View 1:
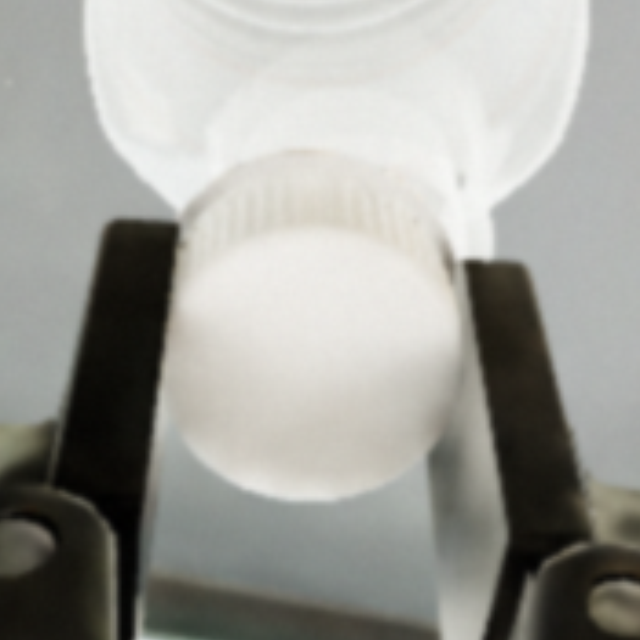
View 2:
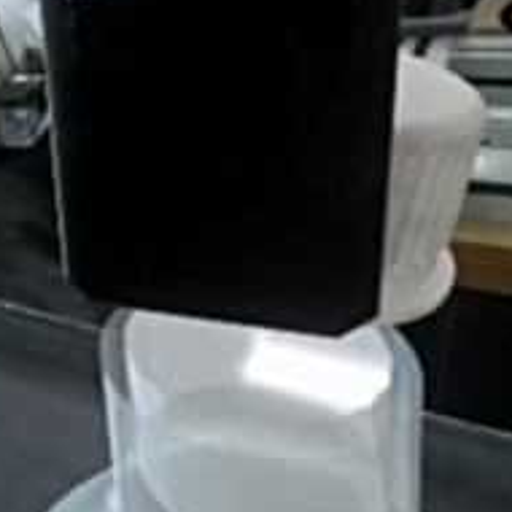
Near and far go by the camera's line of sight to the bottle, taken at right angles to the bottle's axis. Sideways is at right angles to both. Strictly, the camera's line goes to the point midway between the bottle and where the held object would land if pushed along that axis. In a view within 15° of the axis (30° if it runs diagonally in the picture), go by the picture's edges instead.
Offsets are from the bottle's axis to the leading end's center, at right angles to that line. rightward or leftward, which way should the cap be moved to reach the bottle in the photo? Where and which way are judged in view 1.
rightward
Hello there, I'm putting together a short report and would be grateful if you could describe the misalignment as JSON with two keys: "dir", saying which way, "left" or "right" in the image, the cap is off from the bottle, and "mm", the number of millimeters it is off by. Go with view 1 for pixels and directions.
{"dir": "left", "mm": 4.3}
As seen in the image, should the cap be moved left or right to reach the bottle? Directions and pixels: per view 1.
Right
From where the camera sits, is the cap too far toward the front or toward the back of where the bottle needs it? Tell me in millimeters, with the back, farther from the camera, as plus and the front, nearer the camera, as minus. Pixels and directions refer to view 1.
-2.5 mm
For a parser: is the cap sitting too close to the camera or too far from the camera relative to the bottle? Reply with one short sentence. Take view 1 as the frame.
It is too close to the camera.
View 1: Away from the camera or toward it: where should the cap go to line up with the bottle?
Away from it
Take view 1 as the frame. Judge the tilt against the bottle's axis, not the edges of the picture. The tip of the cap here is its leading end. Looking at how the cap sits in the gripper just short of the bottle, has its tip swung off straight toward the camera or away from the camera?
Its tip has swung 11° away from the camera.
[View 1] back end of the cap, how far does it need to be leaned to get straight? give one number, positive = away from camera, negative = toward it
+11°
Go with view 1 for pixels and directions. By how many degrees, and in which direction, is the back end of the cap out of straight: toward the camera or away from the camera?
11°, toward the camera
